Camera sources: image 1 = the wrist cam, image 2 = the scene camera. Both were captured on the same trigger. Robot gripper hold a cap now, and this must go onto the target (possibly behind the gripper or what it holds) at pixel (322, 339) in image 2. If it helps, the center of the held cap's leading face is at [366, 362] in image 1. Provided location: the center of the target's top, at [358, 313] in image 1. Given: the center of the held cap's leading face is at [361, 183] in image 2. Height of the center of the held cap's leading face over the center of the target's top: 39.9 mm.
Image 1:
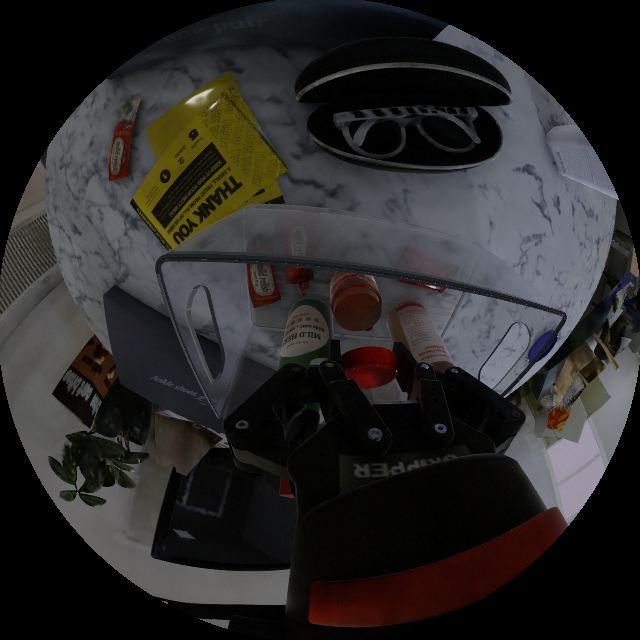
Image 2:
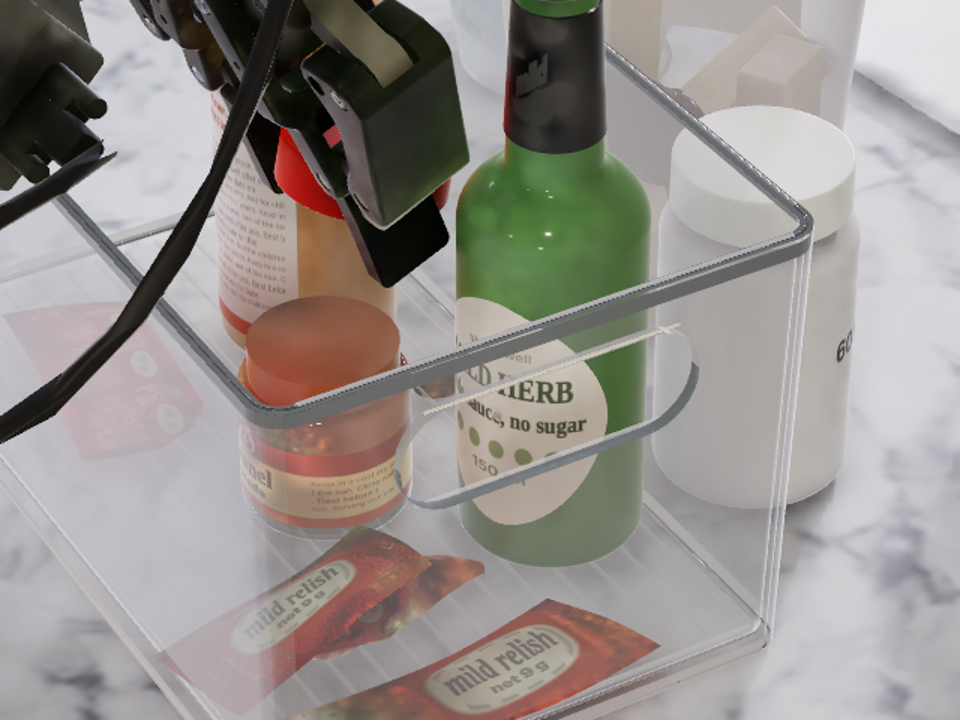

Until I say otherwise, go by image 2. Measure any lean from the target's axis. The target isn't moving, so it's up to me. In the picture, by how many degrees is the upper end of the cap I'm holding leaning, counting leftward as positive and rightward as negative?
-9°
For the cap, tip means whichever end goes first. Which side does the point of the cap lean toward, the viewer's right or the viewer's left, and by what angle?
The viewer's left, 9°
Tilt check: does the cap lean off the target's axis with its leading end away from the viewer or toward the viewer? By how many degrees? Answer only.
Toward, 6 degrees
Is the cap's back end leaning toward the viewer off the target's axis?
No
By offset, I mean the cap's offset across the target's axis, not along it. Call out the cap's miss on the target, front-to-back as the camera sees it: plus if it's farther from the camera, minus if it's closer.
+11.4 mm
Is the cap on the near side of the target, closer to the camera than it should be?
No
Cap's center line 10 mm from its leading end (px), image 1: [367, 374]
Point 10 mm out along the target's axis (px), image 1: [359, 321]
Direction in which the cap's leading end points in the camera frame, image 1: [0.02, -0.76, 0.65]
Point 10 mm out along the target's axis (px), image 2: [321, 307]
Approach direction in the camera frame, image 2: [0.00, 0.81, 0.58]
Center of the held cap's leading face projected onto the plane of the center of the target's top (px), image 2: [364, 313]
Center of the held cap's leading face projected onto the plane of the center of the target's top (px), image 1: [360, 327]
